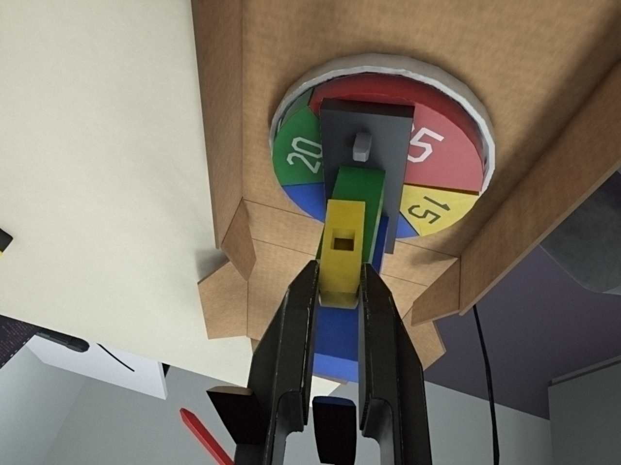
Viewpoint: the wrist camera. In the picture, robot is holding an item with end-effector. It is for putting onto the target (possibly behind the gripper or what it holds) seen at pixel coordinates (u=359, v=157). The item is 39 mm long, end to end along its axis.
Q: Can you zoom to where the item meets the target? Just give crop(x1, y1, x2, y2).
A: crop(240, 120, 420, 300)
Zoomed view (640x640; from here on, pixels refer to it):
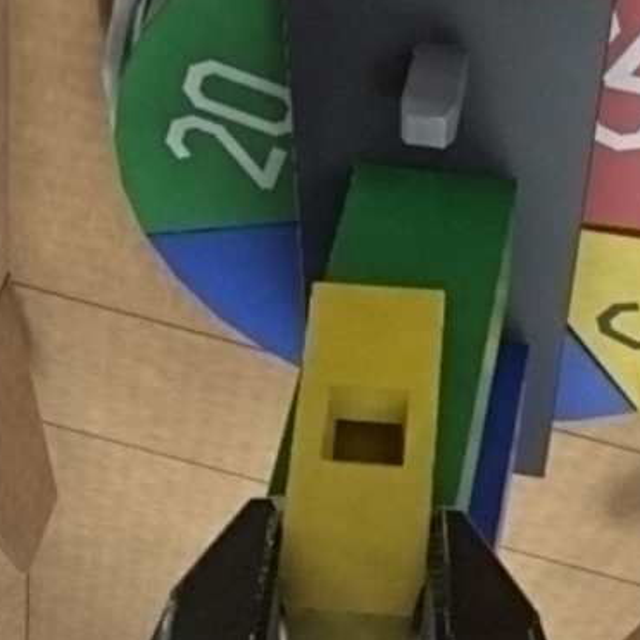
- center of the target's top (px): [425, 132]
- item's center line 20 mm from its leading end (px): [362, 477]
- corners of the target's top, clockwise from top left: [401, 112], [449, 117], [448, 152], [401, 146]
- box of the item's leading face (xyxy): [313, 280, 444, 368]
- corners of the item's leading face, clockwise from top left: [313, 280], [444, 288], [437, 368], [314, 360]
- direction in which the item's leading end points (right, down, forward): [0.12, -0.81, 0.58]
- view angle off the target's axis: 45°
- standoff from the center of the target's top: 31 mm
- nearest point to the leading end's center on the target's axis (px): [377, 328]
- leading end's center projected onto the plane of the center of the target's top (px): [424, 129]
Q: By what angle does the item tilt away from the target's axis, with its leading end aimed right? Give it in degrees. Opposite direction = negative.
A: -6
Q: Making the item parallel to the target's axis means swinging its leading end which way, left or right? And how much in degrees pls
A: 6° right
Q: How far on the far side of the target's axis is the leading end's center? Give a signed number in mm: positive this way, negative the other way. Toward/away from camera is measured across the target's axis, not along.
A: -1
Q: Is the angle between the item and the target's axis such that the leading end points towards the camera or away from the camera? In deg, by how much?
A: 1° away
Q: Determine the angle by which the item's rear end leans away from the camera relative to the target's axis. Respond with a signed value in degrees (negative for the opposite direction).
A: -1
